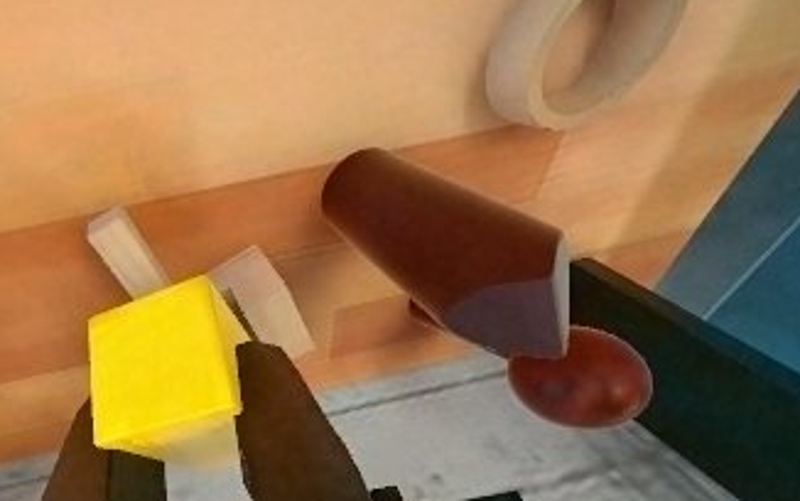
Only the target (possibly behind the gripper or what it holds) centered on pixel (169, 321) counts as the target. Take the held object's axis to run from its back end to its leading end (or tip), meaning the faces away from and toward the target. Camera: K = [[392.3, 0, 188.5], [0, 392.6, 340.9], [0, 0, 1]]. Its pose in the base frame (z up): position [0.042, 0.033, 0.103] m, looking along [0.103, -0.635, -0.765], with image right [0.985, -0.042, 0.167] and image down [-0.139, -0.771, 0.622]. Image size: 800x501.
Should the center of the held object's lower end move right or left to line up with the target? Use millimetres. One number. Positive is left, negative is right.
5

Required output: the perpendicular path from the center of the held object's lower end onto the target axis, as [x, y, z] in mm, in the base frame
[-5.3, -0.7, 0.0]

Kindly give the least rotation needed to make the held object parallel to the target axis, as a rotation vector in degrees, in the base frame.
[-23, 1, 0]

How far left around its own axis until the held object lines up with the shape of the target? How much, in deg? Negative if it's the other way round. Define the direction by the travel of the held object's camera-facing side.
0

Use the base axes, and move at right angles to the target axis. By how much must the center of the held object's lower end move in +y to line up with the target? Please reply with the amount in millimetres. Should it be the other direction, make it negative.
-1

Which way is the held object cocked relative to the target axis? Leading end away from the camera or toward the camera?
toward

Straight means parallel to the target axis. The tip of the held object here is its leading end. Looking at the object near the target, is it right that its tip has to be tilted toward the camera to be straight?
No

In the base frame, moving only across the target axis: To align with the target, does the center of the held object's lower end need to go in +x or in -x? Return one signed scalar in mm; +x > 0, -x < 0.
-5

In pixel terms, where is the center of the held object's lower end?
(194, 344)

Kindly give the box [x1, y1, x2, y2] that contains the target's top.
[85, 217, 229, 392]

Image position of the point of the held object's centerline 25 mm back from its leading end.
(210, 432)

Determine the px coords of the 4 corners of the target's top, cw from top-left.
(85, 239), (122, 217), (229, 379), (202, 392)

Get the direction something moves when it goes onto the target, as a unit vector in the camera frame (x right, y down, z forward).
[-0.17, -0.62, 0.77]

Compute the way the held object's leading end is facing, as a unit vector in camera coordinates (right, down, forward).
[-0.15, -0.88, 0.45]

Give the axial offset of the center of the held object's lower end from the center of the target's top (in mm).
13 mm

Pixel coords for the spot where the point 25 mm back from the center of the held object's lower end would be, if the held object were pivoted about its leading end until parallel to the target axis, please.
(213, 412)

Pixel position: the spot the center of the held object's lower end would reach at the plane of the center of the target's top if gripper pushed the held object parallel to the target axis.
(186, 316)
